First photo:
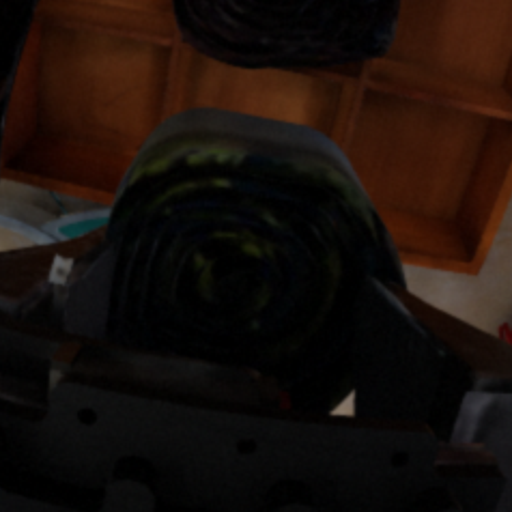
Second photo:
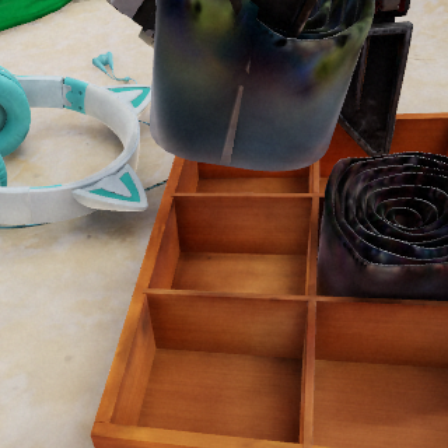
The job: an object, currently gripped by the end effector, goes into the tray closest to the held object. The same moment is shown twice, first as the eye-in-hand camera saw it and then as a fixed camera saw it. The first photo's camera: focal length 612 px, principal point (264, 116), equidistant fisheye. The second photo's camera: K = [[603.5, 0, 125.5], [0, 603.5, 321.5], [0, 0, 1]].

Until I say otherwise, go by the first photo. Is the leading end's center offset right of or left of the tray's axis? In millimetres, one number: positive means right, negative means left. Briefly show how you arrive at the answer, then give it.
Leading end at (241, 224), tray at (252, 148)
Gap along the axis ≈ 74.5 mm
Pushed straight in, it lands at (256, 139)
Its miss has a component of 2.3 px right
Scale that way ≈ 2.16 px/mm
Offset = 2.3 / 2.16 = 1.1 mm
=> 1.1
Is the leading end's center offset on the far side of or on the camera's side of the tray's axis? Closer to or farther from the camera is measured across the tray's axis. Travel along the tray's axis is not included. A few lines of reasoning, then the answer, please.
The first photo: leading end at (241, 224), tray at (252, 148)
The second photo: leading end at (240, 117), tray at (233, 241)
Let g be the gap along the axis, d the offset away from the first photo's camera, and s the offset to the right in the first photo
s ≈ 1.0 mm
In the first photo it looks 26.9 mm out along the axis: 0.42 g + 0.91 d = 26.9
In the second photo it looks 56.1 mm out along the axis: 0.77 g + 0.06 d - 0.64 s = 56.1
Solving: g = 74.0 mm, d = -4.6 mm
=> camera's side
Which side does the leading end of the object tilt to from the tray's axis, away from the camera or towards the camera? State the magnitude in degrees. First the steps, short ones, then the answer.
Leading end at (241, 224)
50 mm back along its center line: (239, 289)
If it were straight, that would be at (225, 315)
The difference has a component of 25.8 px towards the camera
At about 2.71 px/mm, that's 25.8 / 2.71 = 9.5 mm
Its rear end leans asin(9.5 / 50) = 11° that way, so its leading end points away from the camera
=> away, 11 degrees
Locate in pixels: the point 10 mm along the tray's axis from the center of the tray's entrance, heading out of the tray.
(250, 158)
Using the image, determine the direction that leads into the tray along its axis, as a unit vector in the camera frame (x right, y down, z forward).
[0.06, -0.37, 0.93]
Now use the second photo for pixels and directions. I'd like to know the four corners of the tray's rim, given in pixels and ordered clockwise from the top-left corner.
(172, 196), (312, 196), (309, 296), (146, 289)
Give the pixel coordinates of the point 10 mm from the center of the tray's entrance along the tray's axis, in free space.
(233, 226)
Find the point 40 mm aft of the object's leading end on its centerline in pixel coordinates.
(257, 30)
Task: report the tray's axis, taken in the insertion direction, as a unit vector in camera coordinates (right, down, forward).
[0.15, 0.68, 0.72]
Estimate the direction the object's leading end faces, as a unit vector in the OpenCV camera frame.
[-0.02, 0.62, 0.79]
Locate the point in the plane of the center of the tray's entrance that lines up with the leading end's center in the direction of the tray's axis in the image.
(242, 242)
